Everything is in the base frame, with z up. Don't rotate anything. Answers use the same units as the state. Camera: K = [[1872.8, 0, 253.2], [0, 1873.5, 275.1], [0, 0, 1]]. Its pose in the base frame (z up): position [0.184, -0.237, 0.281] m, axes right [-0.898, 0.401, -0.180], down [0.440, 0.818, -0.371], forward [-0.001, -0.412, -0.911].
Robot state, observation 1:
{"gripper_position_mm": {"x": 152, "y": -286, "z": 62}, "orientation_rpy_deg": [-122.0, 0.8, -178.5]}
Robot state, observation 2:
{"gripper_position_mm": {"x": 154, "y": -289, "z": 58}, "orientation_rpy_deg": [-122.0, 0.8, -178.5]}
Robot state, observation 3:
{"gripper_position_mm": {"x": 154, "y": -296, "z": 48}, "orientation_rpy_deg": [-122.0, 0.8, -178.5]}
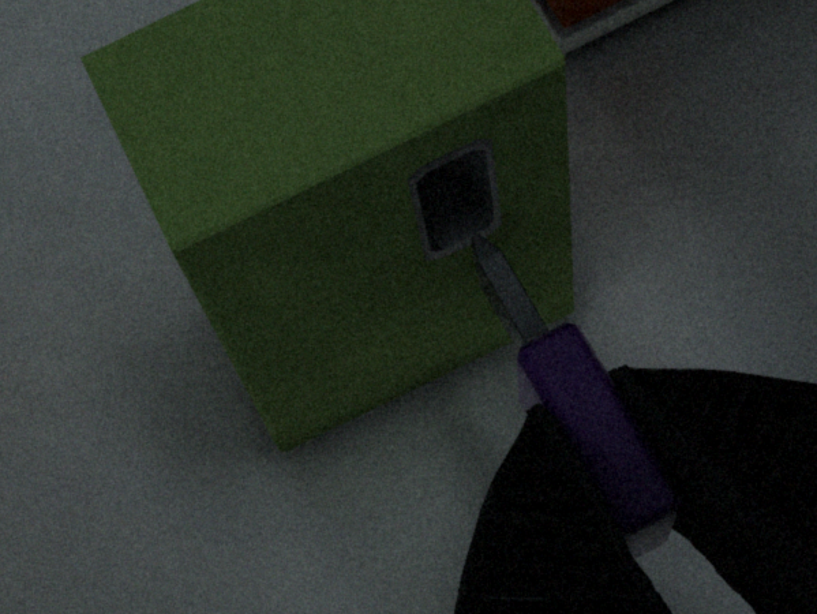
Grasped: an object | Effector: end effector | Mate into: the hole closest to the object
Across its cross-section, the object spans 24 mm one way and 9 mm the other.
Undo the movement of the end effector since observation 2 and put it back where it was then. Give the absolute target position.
{"x": 154, "y": -289, "z": 58}

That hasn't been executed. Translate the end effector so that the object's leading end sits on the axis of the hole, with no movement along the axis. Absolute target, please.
{"x": 155, "y": -296, "z": 58}
